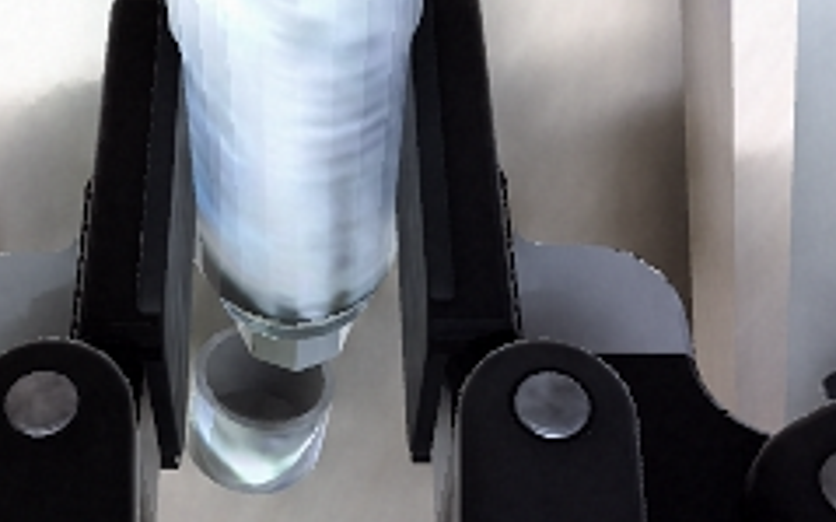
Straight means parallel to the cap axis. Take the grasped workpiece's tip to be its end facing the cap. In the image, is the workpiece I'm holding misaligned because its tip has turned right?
Yes
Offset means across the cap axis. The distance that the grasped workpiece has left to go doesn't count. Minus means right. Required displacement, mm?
2.1 mm
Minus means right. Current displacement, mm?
-2.1 mm
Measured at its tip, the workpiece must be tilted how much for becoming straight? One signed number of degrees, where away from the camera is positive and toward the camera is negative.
-13°
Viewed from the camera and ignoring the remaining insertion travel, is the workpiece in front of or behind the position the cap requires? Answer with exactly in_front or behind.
in_front
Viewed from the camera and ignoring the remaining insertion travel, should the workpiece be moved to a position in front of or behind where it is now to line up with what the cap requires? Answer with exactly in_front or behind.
behind
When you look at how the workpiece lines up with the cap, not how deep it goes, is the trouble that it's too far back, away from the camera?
No
